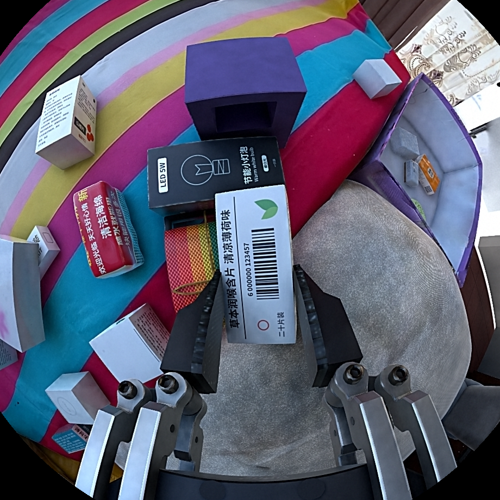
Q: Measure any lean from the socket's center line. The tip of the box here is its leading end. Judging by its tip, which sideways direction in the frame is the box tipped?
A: Right
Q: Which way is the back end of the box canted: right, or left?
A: It's canted left.
